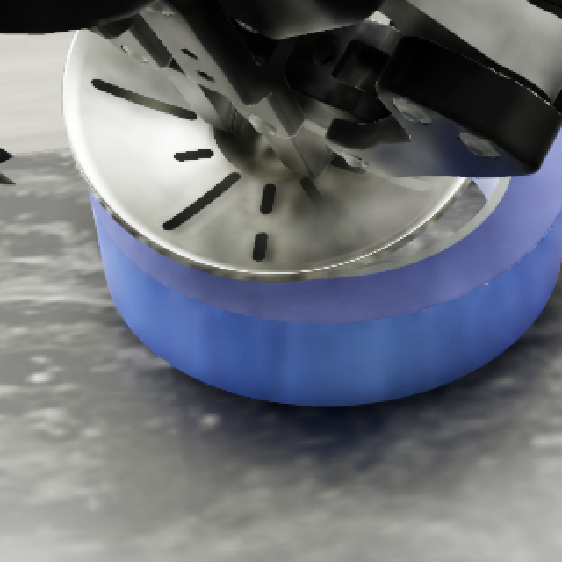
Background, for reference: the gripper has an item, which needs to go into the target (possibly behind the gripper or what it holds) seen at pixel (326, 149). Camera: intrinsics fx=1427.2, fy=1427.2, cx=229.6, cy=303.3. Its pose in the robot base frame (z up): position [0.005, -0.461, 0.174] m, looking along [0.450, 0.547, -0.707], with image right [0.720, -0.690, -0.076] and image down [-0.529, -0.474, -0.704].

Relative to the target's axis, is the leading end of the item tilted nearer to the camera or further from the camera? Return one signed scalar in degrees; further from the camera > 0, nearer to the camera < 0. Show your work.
Leading end at (281, 124)
10 mm back along its center line: (279, 98)
If it were straight, that would be at (278, 85)
The difference has a component of 11.1 px nearer to the camera
At about 3.04 px/mm, that's 11.1 / 3.04 = 3.7 mm
Its rear end leans asin(3.7 / 10) = 22° that way, so its leading end points further from the camera
So: 22

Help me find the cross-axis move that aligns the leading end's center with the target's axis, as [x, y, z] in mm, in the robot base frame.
[14.8, 2.2, 0.0]

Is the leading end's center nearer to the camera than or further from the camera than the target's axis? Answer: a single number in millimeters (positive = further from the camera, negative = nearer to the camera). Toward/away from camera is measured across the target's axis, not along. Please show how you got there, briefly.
Leading end at (281, 124), target at (326, 149)
Gap along the axis ≈ 16.9 mm
Pushed straight in, it lands at (285, 187)
Its miss has a component of 35.4 px nearer to the camera
Scale that way ≈ 2.98 px/mm
Offset = 35.4 / 2.98 = 11.9 mm
So: -11.9

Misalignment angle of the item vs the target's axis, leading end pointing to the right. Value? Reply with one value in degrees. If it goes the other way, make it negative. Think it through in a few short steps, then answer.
Leading end at (281, 124)
10 mm back along its center line: (279, 98)
If it were straight, that would be at (278, 85)
The difference has a component of 0.2 px to the right
At about 5.03 px/mm, that's 0.2 / 5.03 = 0.0 mm
Its rear end leans asin(0.0 / 10) = 0° that way
So: 0

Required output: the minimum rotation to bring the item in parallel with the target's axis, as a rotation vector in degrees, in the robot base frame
[-16, 15, 0]

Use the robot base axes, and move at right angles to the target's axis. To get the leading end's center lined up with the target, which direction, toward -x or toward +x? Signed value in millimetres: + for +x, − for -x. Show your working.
Move to the right ≈ 9.1 mm, along [0.72, -0.70, 0.00]
Move further from the camera ≈ 11.9 mm, along [0.70, 0.72, 0.00]
x: 9.1 × 0.72 + 11.9 × 0.7 = 14.9 mm
So: 14.9

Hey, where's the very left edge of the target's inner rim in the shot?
(151, 159)

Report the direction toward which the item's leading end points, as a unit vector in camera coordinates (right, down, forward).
[0.07, 0.40, 0.92]

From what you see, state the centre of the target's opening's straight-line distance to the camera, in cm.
31.5 cm
